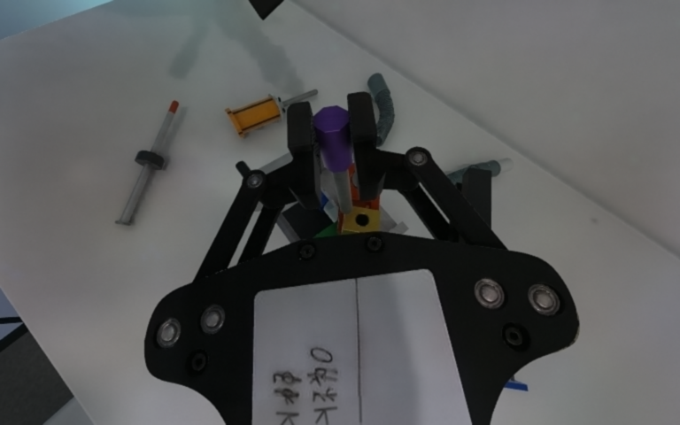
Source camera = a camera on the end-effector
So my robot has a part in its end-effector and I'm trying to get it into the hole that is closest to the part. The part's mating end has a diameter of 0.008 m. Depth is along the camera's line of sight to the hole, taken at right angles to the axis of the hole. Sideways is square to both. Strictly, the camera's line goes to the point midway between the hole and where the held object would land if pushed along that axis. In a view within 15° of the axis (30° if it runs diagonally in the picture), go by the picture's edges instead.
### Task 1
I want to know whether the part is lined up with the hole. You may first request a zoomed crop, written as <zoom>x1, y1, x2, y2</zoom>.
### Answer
<zoom>290, 170, 390, 270</zoom>
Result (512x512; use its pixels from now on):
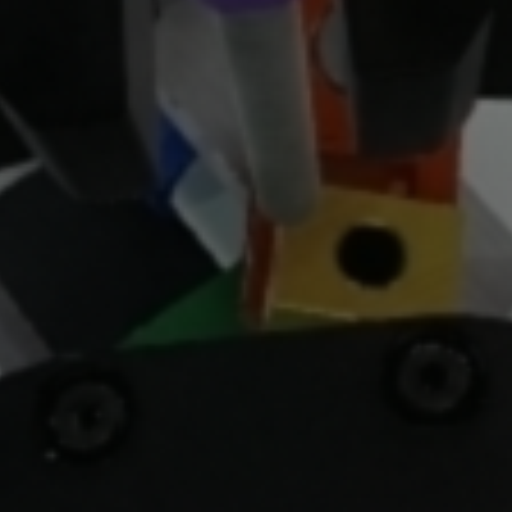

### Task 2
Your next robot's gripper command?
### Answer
Swing the part's back end 12° right, pivoting on its lower end. Move the part 11.9 mm right. Then push it straight in.
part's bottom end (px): (292, 211)
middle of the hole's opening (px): (371, 255)
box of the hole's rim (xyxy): [338, 224, 404, 287]
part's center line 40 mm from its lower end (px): (261, 33)
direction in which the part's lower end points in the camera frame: [0.10, 0.43, 0.89]
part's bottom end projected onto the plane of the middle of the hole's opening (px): (288, 221)
